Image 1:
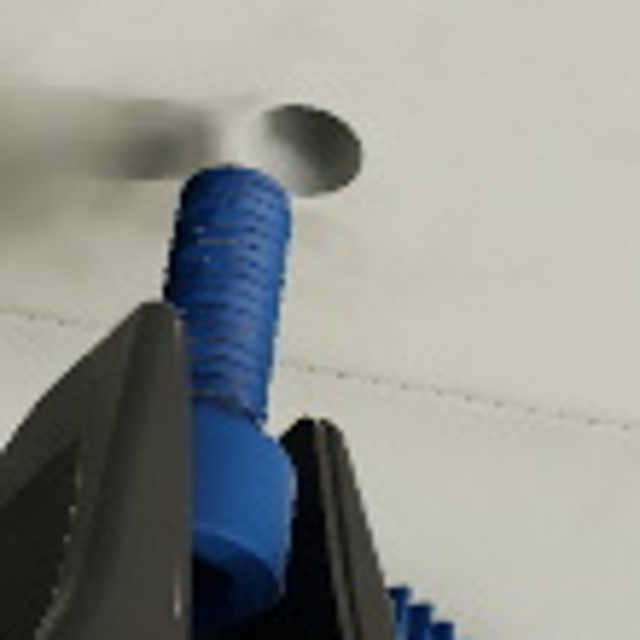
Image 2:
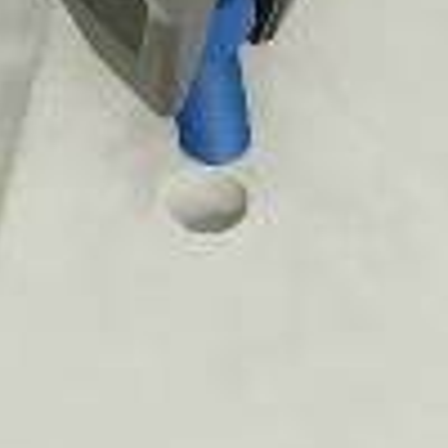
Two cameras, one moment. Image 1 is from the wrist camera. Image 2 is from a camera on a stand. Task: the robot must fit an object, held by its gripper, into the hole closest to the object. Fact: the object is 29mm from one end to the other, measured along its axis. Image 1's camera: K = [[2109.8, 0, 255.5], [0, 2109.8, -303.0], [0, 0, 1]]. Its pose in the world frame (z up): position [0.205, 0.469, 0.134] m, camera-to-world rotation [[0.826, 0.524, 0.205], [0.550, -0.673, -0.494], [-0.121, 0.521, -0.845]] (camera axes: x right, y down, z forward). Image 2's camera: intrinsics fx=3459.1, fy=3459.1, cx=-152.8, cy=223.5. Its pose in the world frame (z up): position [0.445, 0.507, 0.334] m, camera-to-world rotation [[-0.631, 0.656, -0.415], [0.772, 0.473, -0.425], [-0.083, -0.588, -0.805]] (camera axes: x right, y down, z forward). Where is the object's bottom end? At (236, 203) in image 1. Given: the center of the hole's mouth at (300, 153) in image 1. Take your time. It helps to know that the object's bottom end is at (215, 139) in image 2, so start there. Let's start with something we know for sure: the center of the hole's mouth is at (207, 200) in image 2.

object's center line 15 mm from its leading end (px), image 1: (207, 387)
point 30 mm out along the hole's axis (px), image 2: (208, 30)
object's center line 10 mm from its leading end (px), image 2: (205, 83)
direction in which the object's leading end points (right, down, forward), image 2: [0.19, 0.59, 0.79]
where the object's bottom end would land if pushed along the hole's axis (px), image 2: (215, 172)
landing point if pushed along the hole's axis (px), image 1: (247, 141)
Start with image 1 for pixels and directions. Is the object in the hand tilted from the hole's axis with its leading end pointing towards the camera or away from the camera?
towards
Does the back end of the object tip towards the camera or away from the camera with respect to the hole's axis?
away
